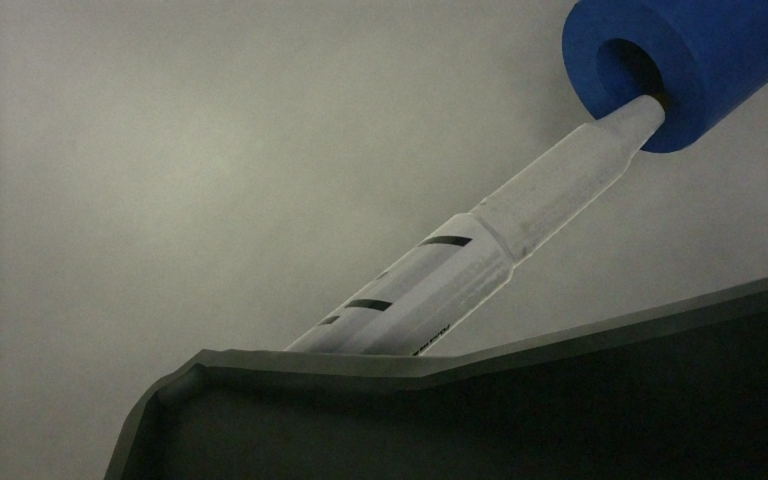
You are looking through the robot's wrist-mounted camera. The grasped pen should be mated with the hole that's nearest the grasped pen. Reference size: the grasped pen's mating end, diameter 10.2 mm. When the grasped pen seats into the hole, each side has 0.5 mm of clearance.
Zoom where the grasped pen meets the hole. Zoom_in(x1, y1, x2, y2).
zoom_in(348, 0, 768, 420)
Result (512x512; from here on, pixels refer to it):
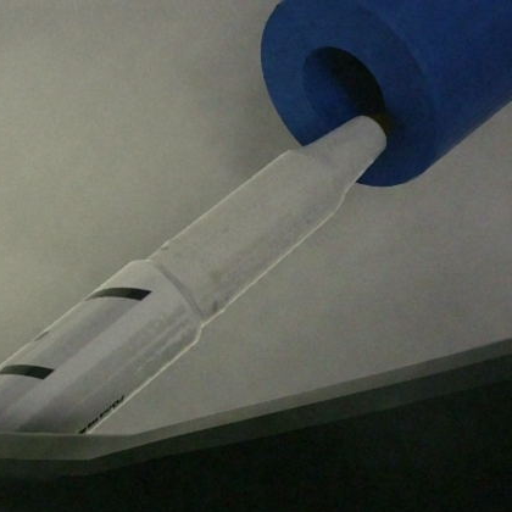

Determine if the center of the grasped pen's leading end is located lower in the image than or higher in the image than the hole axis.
Lower

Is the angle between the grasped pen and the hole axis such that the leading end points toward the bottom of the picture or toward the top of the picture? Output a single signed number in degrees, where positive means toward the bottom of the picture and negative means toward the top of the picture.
-2

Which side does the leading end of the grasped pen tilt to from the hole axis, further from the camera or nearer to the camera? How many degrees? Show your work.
Leading end at [386, 119]
30 mm back along its center line: [177, 290]
If it were straight, that would be at [182, 277]
The difference has a component of 12.7 px further from the camera
At about 4.43 px/mm, that's 12.7 / 4.43 = 2.9 mm
Its rear end leans asin(2.9 / 30) = 6° that way, so its leading end points nearer to the camera
Answer: 6° nearer

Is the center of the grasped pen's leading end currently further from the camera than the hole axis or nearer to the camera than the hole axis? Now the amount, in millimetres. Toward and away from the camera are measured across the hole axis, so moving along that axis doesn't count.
3.2 mm nearer

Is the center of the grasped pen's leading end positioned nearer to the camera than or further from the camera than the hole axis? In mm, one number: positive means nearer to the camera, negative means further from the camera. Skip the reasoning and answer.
+3.2
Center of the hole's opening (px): [342, 93]
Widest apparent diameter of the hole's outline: 104 px
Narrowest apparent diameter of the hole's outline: 68 px
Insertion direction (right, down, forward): [0.76, -0.56, 0.32]
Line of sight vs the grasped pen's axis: 56°
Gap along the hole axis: 0.1 mm
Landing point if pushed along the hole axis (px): [387, 119]
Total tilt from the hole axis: 6°
